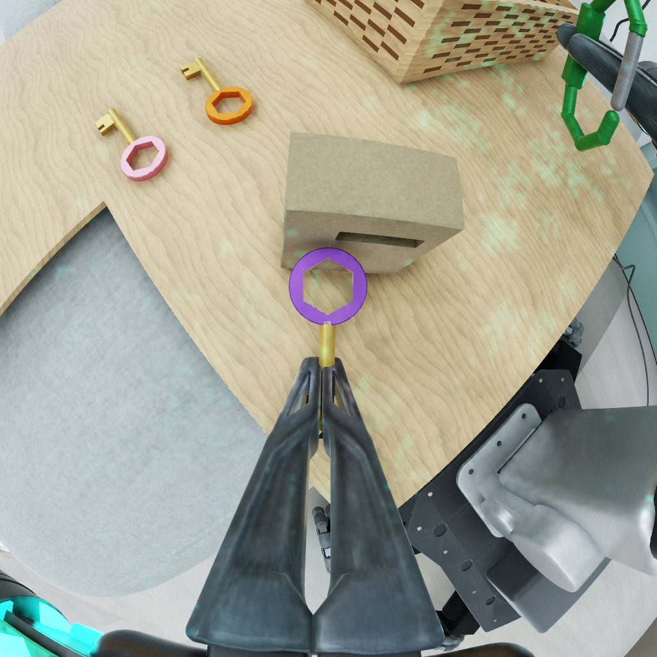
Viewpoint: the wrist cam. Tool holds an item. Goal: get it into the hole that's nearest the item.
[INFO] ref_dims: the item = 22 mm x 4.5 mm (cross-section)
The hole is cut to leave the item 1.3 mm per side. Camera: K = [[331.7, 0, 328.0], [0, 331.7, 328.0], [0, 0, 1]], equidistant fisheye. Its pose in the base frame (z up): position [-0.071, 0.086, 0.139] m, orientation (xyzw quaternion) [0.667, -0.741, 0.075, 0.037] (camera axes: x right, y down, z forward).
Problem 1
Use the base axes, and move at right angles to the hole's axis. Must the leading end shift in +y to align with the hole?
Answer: No
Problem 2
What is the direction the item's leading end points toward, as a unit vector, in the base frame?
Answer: [0.99, -0.11, 0.11]
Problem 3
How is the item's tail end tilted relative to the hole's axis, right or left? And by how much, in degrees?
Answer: Left, 0.5°
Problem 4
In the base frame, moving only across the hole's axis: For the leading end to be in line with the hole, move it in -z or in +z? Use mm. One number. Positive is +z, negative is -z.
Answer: 5.9
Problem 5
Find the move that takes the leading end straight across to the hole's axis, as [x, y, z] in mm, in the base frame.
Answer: [-1.8, -13.5, 5.9]
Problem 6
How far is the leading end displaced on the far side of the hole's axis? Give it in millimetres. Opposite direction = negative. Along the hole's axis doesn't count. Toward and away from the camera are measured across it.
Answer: 2.6
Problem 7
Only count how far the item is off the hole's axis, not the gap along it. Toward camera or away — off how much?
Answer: 2.6 mm away from the camera.
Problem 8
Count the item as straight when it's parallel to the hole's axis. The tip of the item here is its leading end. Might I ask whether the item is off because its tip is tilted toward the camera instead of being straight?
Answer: Yes
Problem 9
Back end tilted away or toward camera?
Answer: away
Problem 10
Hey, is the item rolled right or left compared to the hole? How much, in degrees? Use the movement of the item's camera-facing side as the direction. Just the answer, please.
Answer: Left, 9.9°
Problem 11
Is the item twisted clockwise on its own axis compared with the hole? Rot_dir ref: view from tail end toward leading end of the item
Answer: No
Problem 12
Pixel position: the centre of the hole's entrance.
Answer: (380, 239)
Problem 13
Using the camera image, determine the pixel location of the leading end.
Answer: (328, 248)
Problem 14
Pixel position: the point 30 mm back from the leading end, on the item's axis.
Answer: (326, 353)
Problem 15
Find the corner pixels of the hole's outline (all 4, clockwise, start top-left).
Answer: (339, 231), (425, 240), (415, 247), (334, 240)
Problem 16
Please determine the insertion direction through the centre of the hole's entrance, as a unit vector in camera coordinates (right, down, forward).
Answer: [0.02, -1.00, 0.07]
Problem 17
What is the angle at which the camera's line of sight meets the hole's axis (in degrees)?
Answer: 70.8°
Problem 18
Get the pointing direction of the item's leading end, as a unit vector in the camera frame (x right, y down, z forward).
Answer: [0.02, -1.00, -0.05]
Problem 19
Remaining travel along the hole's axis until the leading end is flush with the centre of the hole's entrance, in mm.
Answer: 1.9 mm
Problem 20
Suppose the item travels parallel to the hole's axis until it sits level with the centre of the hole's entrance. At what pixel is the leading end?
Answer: (329, 242)
